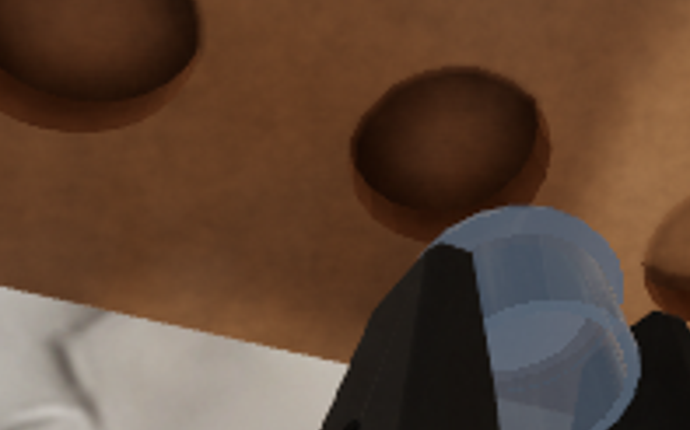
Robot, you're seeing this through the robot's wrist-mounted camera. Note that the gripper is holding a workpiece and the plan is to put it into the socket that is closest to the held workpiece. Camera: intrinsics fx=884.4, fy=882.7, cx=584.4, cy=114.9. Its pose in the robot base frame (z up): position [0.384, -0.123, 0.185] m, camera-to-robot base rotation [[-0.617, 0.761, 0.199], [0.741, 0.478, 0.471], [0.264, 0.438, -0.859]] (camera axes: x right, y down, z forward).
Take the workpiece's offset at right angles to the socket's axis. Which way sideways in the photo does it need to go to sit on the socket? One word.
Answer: left

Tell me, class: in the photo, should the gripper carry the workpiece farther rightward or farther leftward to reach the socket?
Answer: It should carry it farther leftward.

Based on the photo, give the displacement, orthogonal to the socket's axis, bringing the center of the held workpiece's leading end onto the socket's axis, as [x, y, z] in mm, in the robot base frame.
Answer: [-0.6, -3.7, 0.0]

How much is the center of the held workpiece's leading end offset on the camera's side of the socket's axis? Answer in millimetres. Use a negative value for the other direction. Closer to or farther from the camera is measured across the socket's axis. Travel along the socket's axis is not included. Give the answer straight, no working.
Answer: -3.2

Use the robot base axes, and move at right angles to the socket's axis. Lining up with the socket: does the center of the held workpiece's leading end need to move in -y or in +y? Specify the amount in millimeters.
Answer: 3.7 mm -y

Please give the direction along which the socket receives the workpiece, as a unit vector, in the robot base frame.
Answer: [0.00, 0.00, -1.00]

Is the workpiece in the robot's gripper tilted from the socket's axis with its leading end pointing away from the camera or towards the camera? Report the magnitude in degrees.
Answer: 0°
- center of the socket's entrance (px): (453, 159)
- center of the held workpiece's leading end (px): (512, 296)
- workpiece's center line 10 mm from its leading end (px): (530, 363)
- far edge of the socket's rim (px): (477, 238)
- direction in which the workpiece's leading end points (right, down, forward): [-0.25, -0.44, 0.87]
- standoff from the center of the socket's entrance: 24.9 mm
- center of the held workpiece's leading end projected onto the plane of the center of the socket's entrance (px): (473, 175)
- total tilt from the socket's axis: 1°
